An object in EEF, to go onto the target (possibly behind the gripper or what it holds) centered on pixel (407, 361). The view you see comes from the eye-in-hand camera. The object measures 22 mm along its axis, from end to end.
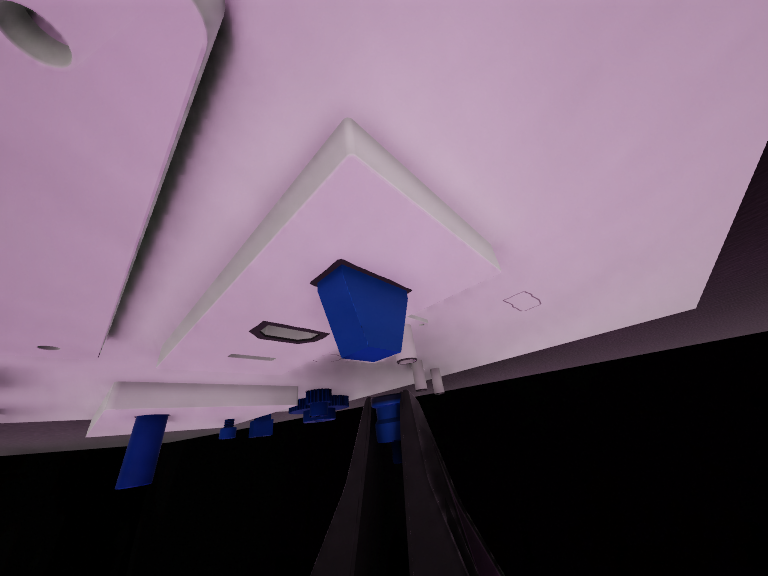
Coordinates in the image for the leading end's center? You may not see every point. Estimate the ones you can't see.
(388, 395)

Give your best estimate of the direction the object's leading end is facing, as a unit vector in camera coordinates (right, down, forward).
[-0.15, -0.89, 0.43]

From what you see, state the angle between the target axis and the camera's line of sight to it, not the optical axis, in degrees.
77.5°

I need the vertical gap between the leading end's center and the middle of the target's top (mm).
12 mm

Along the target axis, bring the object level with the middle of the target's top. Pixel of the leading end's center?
(384, 364)

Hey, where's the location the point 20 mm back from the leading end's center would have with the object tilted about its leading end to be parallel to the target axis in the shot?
(396, 457)

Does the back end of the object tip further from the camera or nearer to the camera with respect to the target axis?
further

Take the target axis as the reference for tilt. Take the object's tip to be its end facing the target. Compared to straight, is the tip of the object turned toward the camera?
Yes

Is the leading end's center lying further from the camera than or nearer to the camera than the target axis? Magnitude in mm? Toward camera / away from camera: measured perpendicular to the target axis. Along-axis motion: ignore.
nearer, 1 mm

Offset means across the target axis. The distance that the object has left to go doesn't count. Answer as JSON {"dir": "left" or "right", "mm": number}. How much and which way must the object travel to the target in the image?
{"dir": "right", "mm": 9}

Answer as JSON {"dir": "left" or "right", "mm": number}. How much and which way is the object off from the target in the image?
{"dir": "left", "mm": 9}
